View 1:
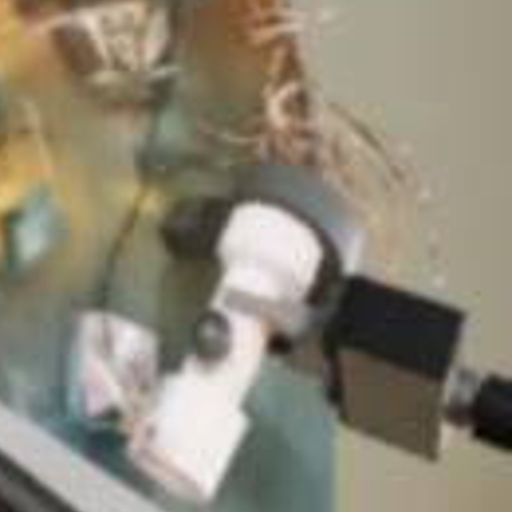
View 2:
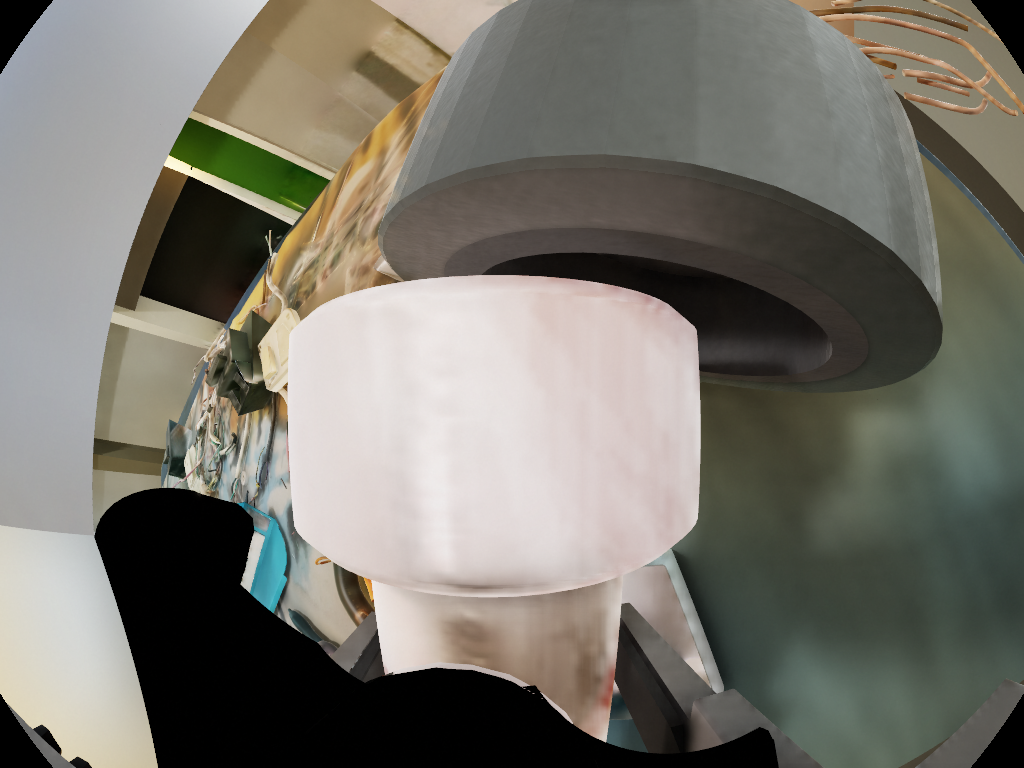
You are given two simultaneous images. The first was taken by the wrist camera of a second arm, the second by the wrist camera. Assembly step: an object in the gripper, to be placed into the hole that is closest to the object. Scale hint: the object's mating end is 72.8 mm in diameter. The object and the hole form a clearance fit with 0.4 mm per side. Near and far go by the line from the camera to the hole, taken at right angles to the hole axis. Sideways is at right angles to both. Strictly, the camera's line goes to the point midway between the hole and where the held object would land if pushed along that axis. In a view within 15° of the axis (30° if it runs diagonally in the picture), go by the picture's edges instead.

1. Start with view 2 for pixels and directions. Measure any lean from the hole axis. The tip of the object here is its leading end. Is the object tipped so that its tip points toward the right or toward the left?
Its tip points toward the left.
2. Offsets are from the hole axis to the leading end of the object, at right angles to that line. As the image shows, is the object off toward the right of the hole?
No
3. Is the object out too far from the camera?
No
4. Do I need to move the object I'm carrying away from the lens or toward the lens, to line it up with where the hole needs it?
I need to move it away from the lens.
